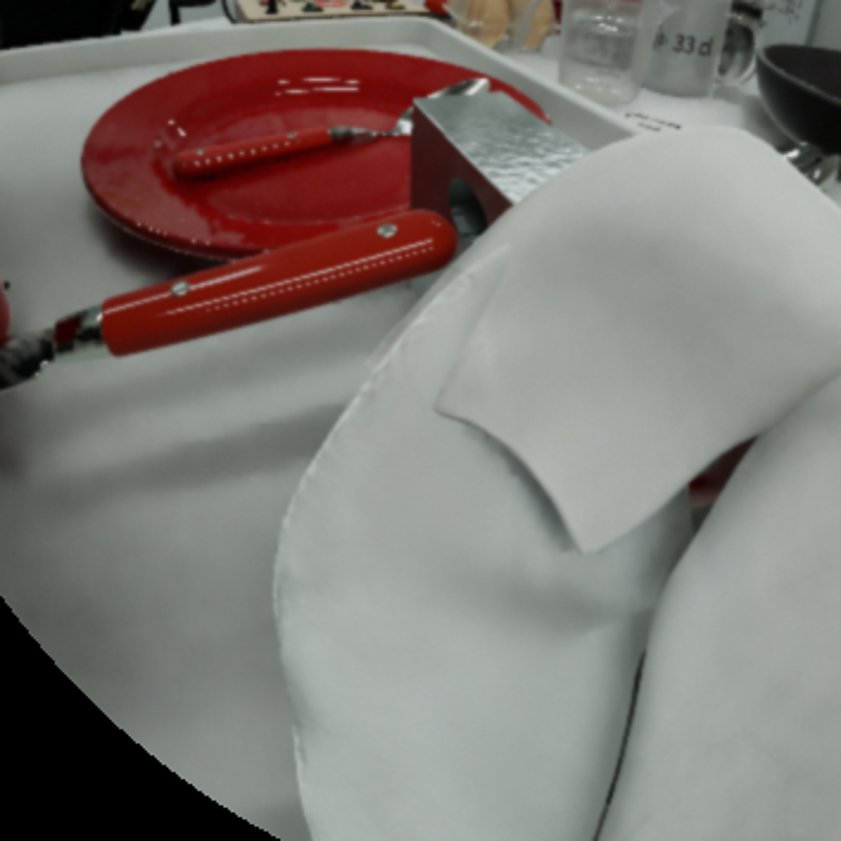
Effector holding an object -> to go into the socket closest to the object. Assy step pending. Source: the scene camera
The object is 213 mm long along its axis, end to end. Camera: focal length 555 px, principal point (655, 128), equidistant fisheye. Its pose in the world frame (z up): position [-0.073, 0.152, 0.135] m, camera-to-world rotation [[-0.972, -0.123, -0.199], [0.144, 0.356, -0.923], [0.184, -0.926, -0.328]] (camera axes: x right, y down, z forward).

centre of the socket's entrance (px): (467, 214)
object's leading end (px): (453, 231)
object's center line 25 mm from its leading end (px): (357, 259)

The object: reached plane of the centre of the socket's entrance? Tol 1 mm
no
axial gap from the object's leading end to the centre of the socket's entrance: 5.3 mm
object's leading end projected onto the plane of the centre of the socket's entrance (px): (472, 227)
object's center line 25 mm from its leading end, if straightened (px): (356, 251)

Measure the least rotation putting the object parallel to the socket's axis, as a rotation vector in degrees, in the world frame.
[3, -4, 0]

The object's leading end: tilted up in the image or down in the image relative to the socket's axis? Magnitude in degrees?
4.2° up

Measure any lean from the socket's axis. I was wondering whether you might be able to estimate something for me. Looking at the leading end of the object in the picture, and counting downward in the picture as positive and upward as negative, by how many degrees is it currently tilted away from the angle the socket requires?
-4.2°

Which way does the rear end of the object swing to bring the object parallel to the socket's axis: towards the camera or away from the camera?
towards

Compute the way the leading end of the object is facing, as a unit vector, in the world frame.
[-0.82, -0.57, 0.09]
